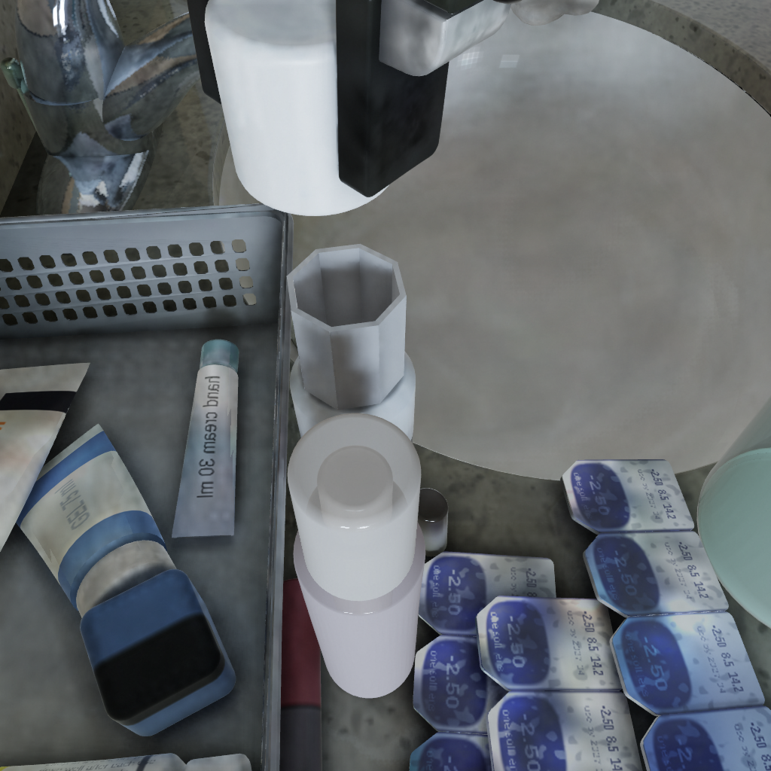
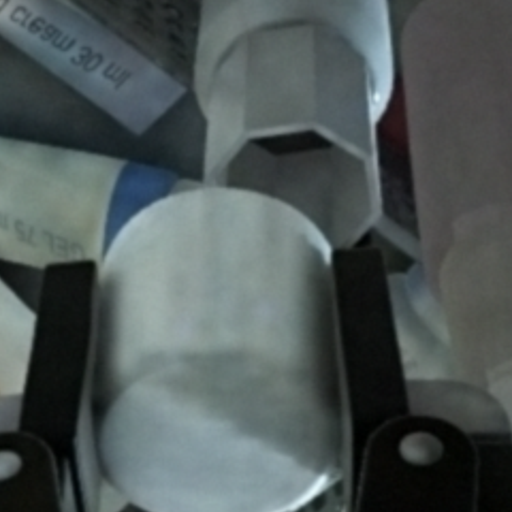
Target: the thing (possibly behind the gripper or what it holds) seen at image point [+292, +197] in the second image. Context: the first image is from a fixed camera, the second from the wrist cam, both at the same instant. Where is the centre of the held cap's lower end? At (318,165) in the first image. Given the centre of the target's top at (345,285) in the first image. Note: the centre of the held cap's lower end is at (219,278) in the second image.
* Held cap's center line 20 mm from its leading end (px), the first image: (309,77)
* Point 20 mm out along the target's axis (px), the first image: (341,219)
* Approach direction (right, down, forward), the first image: [0.00, 0.58, 0.82]
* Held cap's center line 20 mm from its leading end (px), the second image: (217,369)
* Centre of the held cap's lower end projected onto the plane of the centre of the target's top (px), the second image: (226,177)
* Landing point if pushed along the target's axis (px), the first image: (327,255)

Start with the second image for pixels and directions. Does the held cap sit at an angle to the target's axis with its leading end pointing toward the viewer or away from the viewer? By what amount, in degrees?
1° toward

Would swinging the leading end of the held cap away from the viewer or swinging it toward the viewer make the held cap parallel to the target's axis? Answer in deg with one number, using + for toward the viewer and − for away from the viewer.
-1

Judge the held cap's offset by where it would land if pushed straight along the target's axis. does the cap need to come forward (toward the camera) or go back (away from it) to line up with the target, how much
back, 3.4 mm

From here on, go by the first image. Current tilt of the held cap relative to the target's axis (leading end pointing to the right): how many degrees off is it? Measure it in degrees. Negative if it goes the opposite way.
0
